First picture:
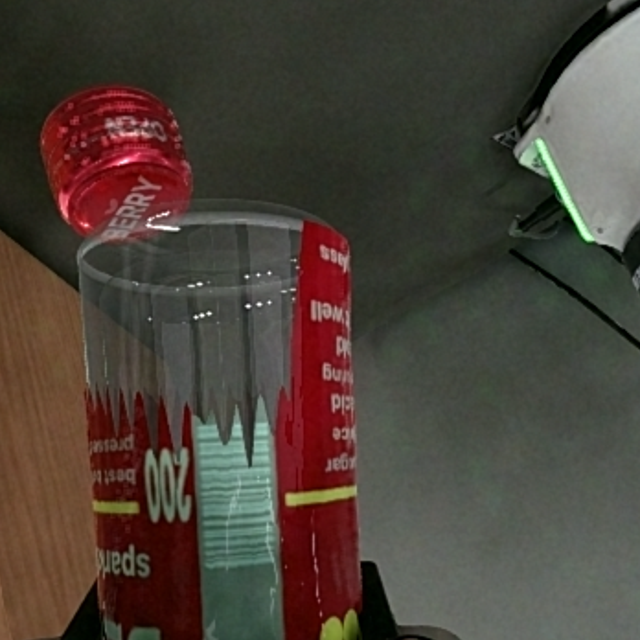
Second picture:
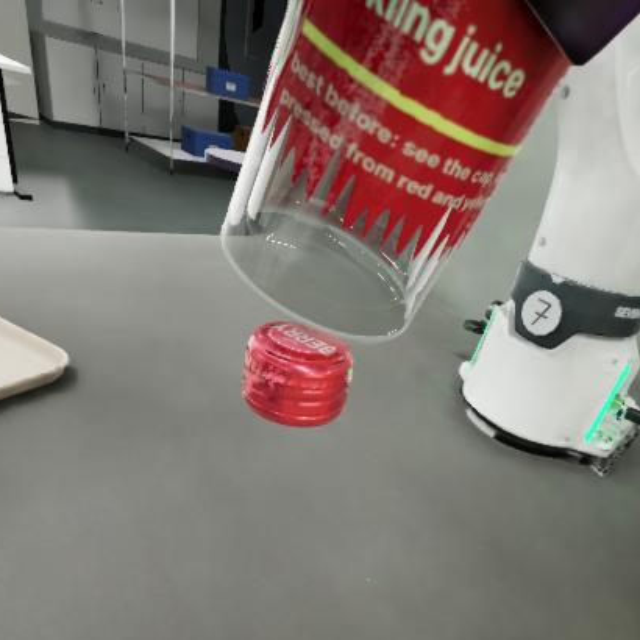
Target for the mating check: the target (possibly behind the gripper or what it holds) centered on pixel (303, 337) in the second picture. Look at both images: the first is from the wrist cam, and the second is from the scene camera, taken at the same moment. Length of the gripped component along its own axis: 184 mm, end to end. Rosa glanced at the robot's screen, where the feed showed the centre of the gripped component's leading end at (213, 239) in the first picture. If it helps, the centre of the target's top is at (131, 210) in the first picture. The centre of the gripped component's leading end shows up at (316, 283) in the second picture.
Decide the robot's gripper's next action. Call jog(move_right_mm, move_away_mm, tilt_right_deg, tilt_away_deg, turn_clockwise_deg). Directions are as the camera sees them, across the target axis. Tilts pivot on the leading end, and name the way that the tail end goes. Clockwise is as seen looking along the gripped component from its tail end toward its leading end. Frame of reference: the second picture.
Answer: jog(-1.2, -14.3, -13, 14, 0)
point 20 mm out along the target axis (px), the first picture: (156, 298)
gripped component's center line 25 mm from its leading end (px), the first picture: (220, 362)
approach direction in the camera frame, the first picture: [-0.30, -0.93, 0.22]
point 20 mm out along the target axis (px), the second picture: (315, 259)
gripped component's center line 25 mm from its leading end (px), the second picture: (356, 197)
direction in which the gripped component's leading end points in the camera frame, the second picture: [-0.44, 0.59, 0.68]
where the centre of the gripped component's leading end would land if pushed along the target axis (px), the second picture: (311, 318)
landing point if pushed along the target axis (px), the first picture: (200, 197)
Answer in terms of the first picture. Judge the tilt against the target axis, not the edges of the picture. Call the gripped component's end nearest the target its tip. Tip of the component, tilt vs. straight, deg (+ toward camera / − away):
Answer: 13°
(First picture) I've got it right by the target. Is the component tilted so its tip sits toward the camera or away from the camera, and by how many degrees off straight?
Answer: Tip toward the camera, 13°
